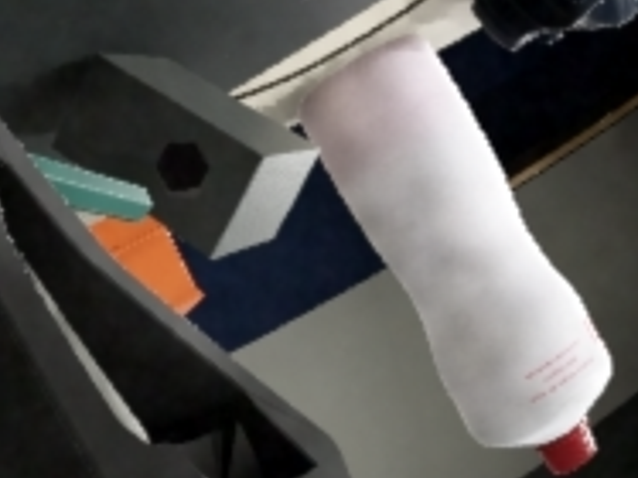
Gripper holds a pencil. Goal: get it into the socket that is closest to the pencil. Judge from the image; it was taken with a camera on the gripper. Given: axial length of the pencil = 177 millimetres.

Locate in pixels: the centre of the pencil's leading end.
(137, 205)

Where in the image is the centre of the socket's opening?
(182, 167)

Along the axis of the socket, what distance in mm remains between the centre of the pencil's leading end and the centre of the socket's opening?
24 mm

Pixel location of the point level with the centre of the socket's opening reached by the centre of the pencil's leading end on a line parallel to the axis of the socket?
(191, 195)

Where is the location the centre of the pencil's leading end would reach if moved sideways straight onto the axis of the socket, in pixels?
(127, 175)

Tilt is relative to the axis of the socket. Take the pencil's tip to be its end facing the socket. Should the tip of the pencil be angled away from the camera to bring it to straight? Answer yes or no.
no

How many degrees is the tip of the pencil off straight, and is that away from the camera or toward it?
5°, away from the camera

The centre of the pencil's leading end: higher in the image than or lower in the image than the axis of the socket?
lower

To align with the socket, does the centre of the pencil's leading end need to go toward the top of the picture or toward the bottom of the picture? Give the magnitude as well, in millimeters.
6 mm up
